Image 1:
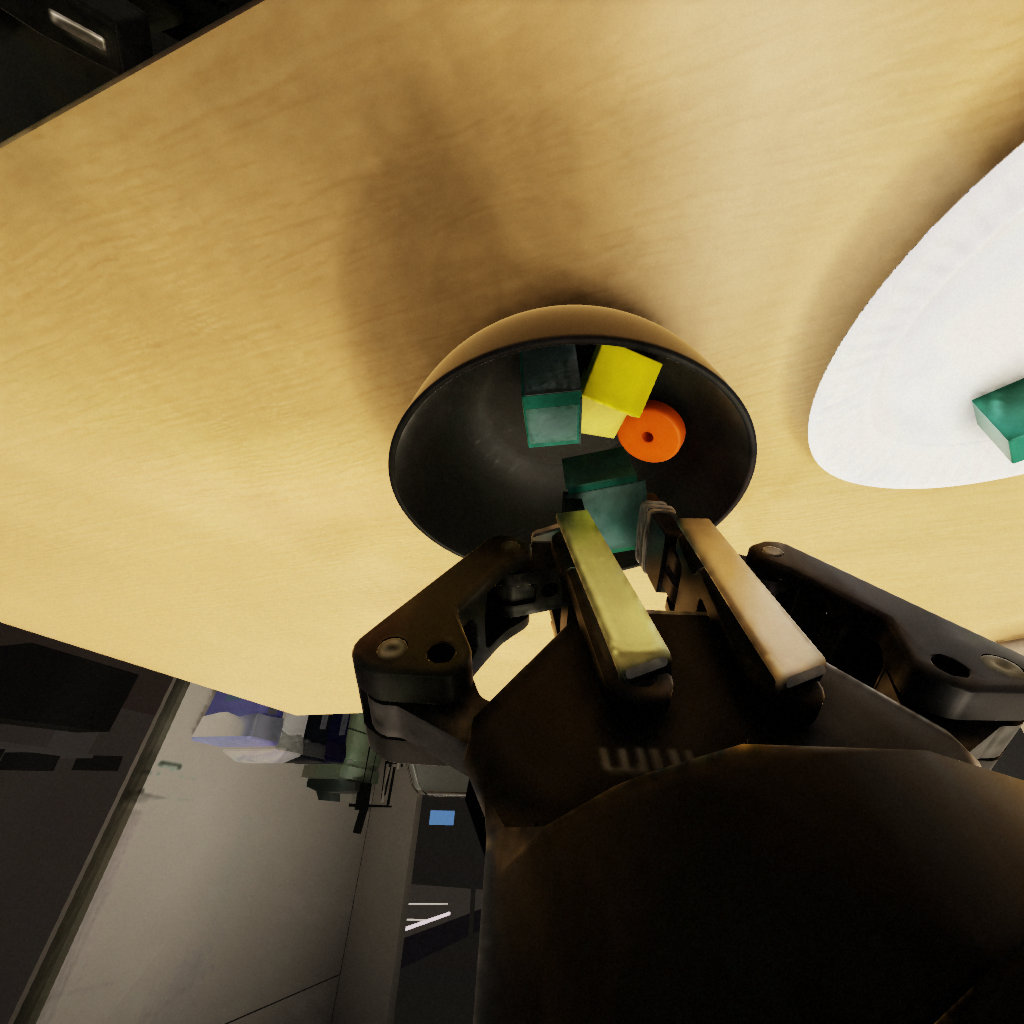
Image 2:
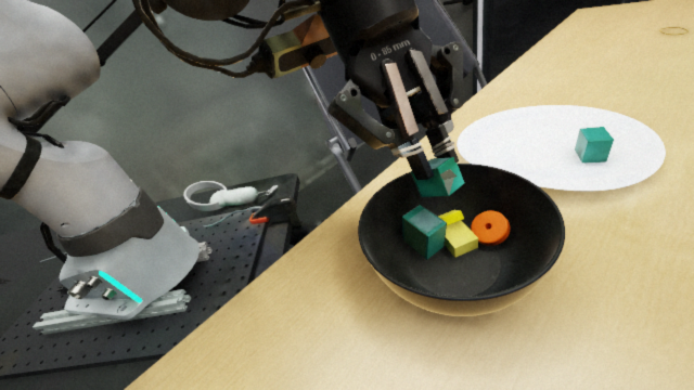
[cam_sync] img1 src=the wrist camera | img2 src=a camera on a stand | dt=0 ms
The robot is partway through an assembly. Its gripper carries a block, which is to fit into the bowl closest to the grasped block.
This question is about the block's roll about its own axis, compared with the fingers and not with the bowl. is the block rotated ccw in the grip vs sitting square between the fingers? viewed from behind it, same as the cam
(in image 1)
yes
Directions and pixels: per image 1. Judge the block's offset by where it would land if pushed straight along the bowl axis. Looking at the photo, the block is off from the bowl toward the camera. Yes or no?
Yes
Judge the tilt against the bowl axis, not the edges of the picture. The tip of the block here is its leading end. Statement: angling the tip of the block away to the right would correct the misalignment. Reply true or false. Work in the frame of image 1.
true
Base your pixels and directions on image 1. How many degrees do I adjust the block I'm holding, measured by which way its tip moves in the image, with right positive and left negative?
3°
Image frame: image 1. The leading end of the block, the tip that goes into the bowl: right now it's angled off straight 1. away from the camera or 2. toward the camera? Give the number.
1
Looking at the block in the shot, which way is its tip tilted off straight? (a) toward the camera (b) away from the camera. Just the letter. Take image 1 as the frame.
b
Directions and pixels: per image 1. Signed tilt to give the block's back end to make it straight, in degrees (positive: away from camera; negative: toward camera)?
+24°
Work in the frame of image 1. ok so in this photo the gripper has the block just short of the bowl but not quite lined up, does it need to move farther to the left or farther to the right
farther to the left
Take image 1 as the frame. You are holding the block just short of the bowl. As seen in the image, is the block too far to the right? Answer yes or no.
Yes
